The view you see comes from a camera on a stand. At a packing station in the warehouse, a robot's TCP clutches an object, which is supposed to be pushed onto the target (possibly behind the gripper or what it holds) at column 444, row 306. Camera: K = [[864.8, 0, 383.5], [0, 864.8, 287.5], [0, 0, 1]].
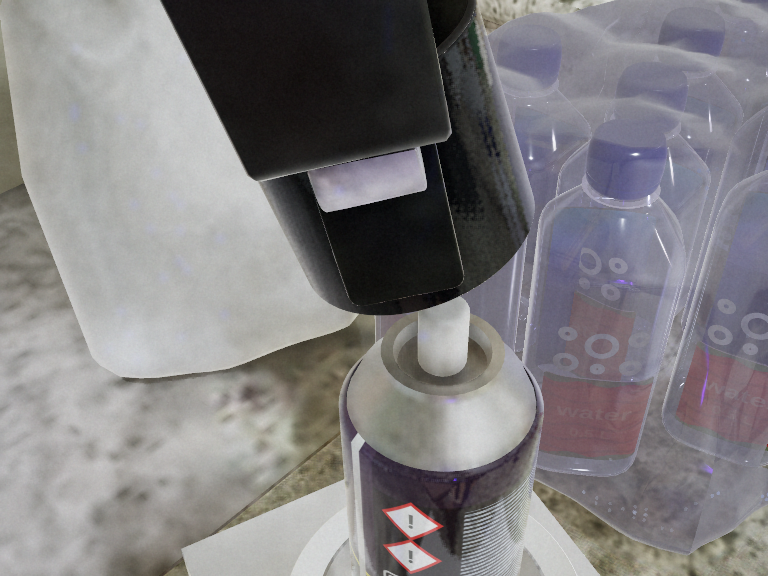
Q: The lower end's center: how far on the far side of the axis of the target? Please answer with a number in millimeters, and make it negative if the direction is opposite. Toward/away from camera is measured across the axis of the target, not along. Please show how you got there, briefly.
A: Lower end at [416, 229], target at [444, 306]
Gap along the axis ≈ 20.2 mm
Pushed straight on, it lands at [415, 299]
Its miss has a component of 6.5 px away from the camera
Scale that way ≈ 2.86 px/mm
Offset = 6.5 / 2.86 = 2.3 mm
So: 2.3
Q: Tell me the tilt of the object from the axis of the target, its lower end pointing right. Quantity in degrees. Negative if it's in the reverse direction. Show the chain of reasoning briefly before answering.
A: Lower end at [416, 229]
10 mm back along its center line: [402, 193]
If it were straight, that would be at [416, 191]
The difference has a component of 14.3 px left
At about 4.75 px/mm, that's 14.3 / 4.75 = 3.0 mm
Its top leans asin(3.0 / 10) = 17° that way, so its lower end points right
So: 17
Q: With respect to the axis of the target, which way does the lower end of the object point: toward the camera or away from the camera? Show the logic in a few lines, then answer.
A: Lower end at [416, 229]
10 mm back along its center line: [402, 193]
If it were straight, that would be at [416, 191]
The difference has a component of 0.9 px toward the camera
At about 2.7 px/mm, that's 0.9 / 2.7 = 0.3 mm
Its top leans asin(0.3 / 10) = 2° that way, so its lower end points away from the camera
So: Away
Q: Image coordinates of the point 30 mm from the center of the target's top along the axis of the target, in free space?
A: [448, 198]
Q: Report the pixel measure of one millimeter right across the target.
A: 4.3
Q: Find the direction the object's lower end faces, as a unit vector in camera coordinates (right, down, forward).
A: [0.32, 0.71, 0.63]
